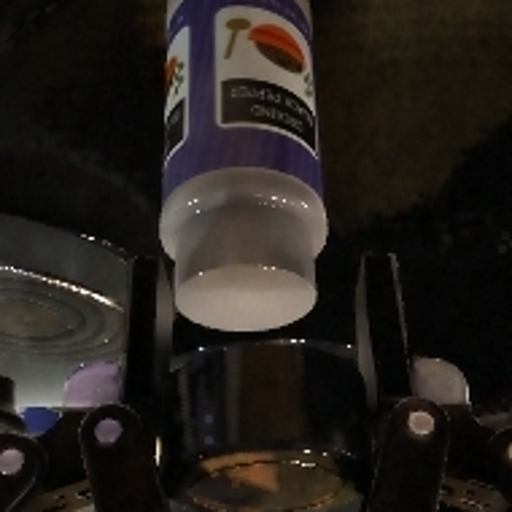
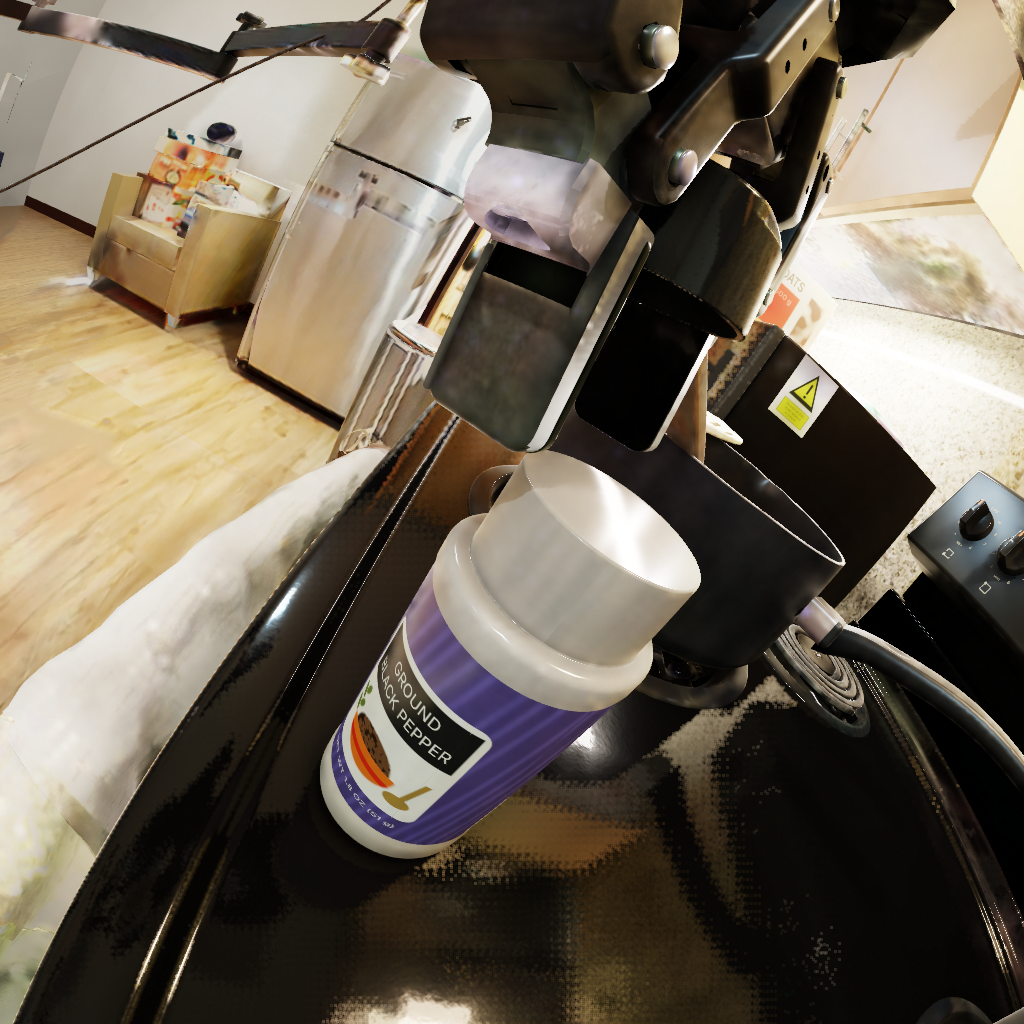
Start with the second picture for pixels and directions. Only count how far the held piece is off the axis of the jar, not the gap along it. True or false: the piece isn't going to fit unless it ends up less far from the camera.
True
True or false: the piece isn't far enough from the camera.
False
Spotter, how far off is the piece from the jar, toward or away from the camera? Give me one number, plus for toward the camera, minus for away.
-11.7 mm
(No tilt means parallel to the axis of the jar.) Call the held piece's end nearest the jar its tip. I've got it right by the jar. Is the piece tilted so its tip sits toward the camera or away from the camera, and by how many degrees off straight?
Tip toward the camera, 2.9°
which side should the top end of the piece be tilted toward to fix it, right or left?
right
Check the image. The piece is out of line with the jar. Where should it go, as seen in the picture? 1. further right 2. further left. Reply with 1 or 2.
1
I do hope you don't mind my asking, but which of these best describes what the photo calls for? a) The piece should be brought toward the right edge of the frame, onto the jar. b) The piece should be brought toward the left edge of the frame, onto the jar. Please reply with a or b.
a
